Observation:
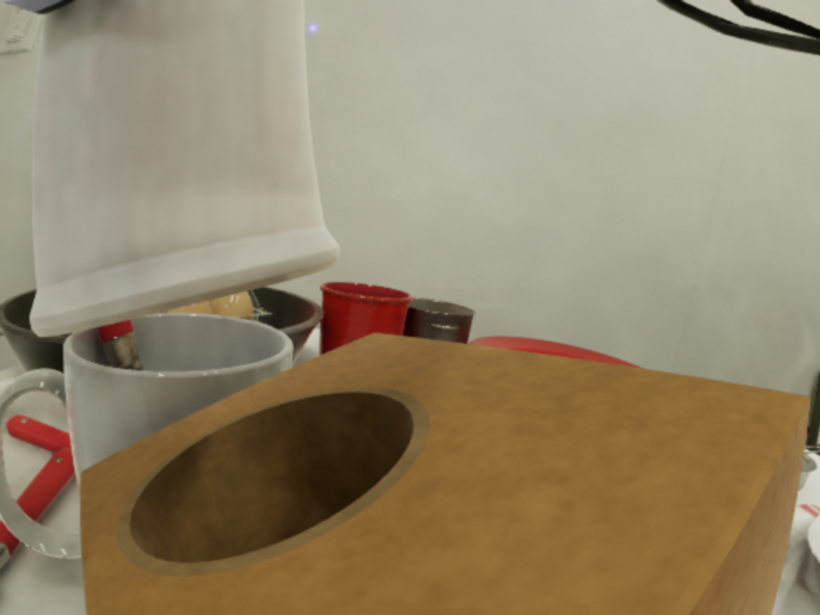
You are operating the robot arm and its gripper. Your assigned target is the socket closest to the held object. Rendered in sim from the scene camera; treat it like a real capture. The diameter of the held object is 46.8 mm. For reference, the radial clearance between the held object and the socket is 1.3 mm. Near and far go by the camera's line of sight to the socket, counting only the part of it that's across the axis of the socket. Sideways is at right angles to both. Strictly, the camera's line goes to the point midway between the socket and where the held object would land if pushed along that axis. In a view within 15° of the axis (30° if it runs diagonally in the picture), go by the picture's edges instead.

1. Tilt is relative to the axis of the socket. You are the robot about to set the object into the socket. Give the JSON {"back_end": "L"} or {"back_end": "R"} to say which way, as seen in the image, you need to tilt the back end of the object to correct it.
{"back_end": "L"}

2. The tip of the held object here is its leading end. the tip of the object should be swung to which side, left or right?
right

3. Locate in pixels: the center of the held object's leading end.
(185, 289)

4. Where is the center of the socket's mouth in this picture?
(264, 459)

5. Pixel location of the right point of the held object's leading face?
(334, 260)

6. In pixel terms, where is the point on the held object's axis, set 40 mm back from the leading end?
(172, 23)

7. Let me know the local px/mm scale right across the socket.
6.1

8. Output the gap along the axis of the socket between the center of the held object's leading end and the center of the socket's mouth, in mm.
28.5 mm

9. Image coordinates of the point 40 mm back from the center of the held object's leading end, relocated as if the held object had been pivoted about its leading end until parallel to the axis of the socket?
(140, 34)

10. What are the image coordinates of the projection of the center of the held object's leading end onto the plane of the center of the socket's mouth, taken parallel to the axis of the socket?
(247, 464)

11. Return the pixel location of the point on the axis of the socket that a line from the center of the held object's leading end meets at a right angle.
(204, 282)

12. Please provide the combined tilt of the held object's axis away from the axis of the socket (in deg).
7°
